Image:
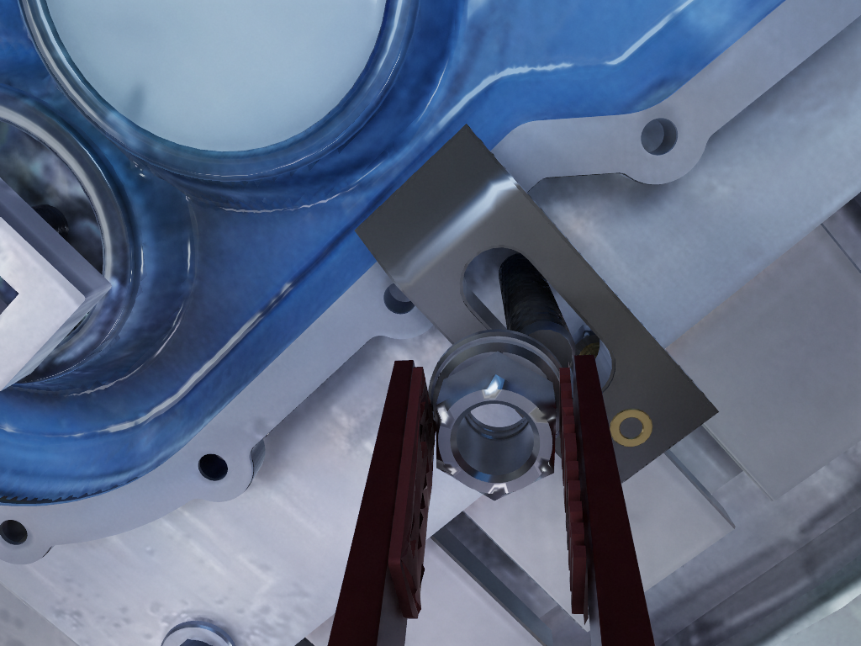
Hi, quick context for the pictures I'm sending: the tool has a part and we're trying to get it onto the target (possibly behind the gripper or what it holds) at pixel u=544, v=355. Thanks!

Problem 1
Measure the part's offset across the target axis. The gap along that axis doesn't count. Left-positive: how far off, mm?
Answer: 12.0 mm
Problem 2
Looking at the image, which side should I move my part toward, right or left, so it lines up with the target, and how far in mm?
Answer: Right, 12.0 mm
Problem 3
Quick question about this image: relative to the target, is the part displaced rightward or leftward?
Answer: It's displaced leftward.
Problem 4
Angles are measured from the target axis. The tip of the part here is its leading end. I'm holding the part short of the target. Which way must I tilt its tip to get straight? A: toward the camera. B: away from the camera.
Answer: A
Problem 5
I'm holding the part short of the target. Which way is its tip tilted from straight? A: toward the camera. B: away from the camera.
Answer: B
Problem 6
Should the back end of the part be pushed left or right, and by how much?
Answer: Right, 3°
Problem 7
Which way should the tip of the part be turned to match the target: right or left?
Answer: Left
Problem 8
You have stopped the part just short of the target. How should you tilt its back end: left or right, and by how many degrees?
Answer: Right, 3°
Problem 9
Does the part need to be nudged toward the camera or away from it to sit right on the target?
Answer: Toward it
